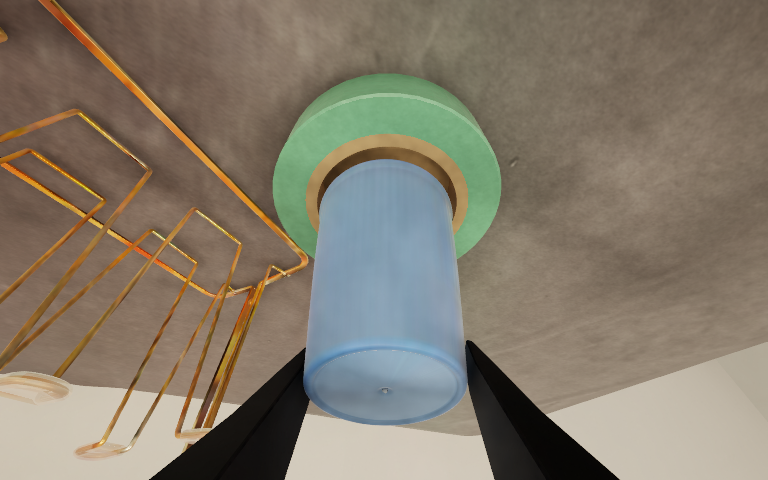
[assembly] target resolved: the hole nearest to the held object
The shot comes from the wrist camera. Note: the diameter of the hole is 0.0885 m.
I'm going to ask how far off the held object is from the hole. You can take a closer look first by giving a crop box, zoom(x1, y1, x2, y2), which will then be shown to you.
zoom(230, 40, 670, 480)
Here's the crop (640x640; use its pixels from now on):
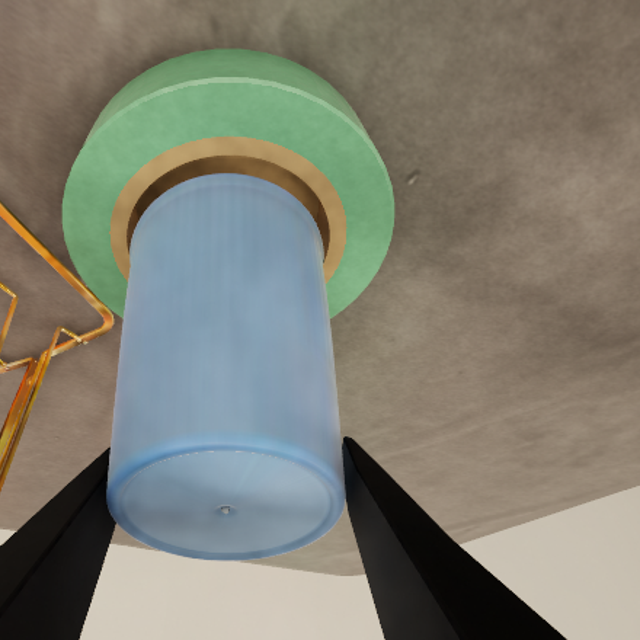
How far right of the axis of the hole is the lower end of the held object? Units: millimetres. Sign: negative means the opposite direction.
-0.9
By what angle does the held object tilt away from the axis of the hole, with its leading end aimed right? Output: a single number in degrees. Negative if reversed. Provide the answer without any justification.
1
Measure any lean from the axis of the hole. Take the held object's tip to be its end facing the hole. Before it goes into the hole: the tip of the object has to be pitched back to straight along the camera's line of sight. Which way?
Toward the lens
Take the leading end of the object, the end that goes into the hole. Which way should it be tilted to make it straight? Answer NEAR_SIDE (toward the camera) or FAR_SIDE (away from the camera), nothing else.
NEAR_SIDE
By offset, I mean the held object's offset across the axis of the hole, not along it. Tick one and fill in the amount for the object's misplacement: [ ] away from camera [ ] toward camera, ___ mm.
Away from camera, 4.0 mm
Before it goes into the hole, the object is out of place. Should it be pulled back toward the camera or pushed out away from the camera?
Pulled back
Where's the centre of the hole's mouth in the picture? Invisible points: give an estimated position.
[228, 249]
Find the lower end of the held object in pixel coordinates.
[226, 265]
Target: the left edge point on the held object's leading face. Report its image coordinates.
[131, 266]
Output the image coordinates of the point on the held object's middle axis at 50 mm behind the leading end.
[226, 344]
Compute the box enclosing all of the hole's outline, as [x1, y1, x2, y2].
[127, 155, 329, 316]
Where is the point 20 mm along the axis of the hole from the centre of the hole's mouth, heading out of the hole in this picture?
[228, 280]
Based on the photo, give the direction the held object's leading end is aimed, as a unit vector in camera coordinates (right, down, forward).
[0.01, -0.60, 0.80]
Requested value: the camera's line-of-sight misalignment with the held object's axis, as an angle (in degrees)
33°
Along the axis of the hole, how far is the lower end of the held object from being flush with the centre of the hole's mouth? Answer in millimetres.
5.9 mm
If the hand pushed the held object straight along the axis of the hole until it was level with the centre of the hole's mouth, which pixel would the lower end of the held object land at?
[226, 256]
